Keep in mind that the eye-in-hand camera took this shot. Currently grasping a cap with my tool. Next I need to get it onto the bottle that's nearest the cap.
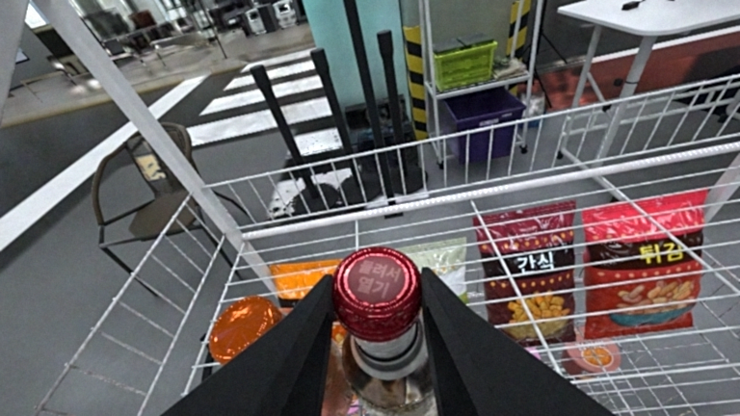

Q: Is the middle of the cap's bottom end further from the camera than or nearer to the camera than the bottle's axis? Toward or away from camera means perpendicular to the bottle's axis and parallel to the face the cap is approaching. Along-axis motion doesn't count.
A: nearer

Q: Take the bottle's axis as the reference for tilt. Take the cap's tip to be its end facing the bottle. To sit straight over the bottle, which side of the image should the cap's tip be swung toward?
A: Right

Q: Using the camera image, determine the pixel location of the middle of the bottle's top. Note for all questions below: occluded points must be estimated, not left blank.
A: (380, 312)

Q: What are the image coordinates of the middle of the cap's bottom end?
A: (377, 300)

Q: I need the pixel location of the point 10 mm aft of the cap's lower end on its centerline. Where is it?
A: (376, 286)

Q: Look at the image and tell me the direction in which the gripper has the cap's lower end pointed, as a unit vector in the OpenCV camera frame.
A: [0.05, 0.78, 0.62]

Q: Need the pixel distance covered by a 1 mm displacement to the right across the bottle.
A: 2.0

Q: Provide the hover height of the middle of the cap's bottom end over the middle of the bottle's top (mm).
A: 21.5 mm

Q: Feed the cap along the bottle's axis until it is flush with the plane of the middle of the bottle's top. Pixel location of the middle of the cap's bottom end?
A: (385, 322)
